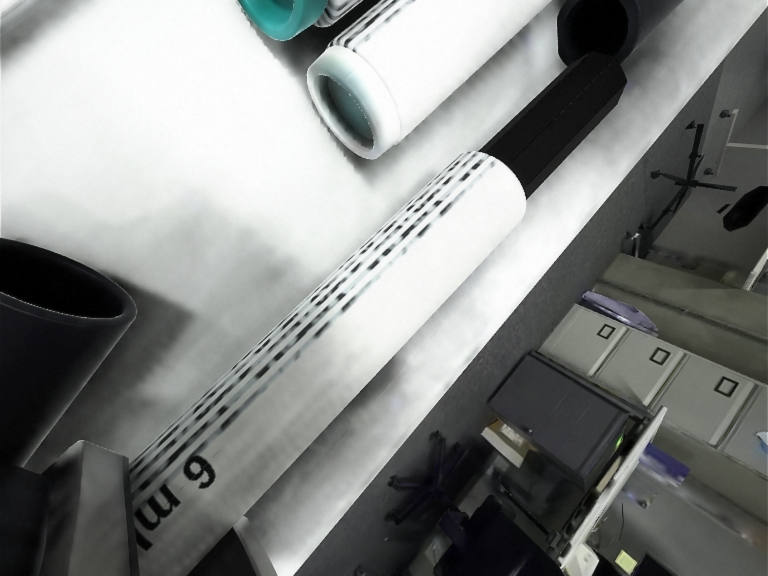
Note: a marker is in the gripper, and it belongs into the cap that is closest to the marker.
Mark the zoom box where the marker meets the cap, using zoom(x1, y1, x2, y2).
zoom(430, 0, 750, 320)
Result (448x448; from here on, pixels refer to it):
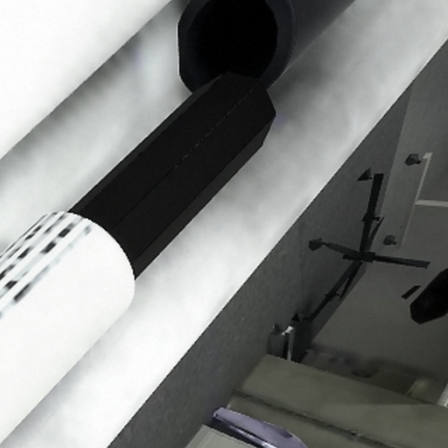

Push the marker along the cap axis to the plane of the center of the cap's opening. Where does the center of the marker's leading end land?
(275, 72)

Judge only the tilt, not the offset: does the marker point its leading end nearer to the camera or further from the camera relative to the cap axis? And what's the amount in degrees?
Further, 1 degree

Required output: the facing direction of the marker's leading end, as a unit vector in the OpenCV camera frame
[0.69, -0.68, 0.23]

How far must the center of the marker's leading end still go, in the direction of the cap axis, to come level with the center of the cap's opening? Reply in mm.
13.7 mm

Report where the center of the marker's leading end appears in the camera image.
(228, 118)

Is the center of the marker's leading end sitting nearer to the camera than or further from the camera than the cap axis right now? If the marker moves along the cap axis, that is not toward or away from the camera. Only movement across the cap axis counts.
Nearer

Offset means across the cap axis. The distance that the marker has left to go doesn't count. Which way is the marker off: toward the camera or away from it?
Toward the camera, 2.6 mm.
